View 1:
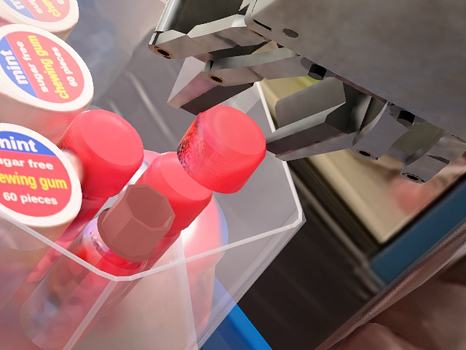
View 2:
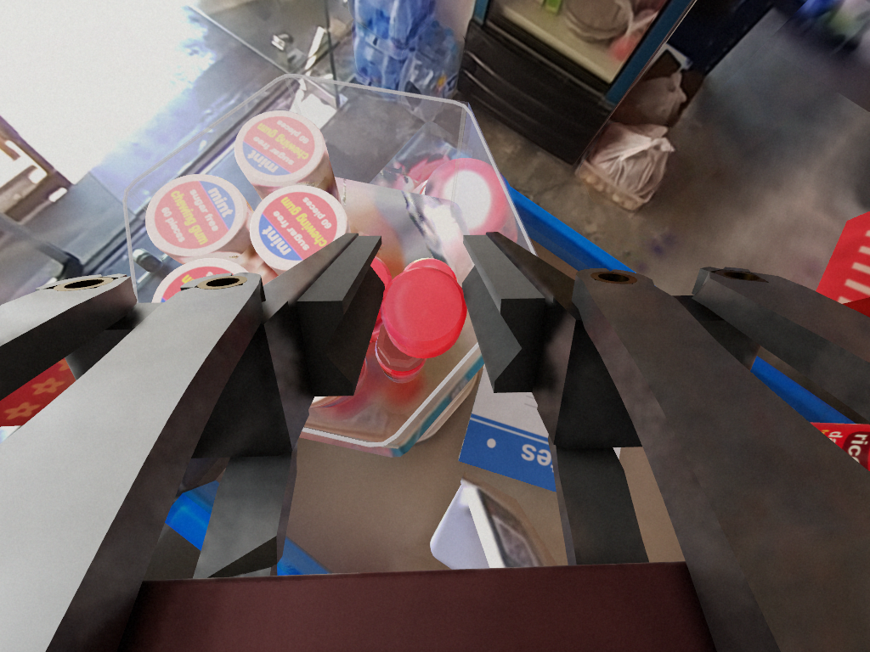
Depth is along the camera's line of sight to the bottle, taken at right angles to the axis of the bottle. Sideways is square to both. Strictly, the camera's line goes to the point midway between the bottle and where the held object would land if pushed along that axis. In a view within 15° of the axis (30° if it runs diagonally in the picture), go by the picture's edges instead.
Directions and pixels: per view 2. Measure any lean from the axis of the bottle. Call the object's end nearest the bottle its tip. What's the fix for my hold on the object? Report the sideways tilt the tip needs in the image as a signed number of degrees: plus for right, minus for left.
-4°

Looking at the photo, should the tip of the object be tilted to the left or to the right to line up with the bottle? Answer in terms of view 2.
To the left.

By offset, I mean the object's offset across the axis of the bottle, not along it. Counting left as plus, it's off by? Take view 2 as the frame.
-7.9 mm

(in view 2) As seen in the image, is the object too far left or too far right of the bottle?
Too far right

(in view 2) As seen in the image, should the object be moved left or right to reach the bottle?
Left

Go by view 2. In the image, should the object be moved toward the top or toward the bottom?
Bottom

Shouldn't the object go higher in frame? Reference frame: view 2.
No

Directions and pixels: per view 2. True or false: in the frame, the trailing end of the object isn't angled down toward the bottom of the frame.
True

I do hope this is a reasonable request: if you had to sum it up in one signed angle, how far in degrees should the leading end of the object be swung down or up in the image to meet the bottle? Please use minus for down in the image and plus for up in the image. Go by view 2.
+2°

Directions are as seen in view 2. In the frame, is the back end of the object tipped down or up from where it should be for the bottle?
up
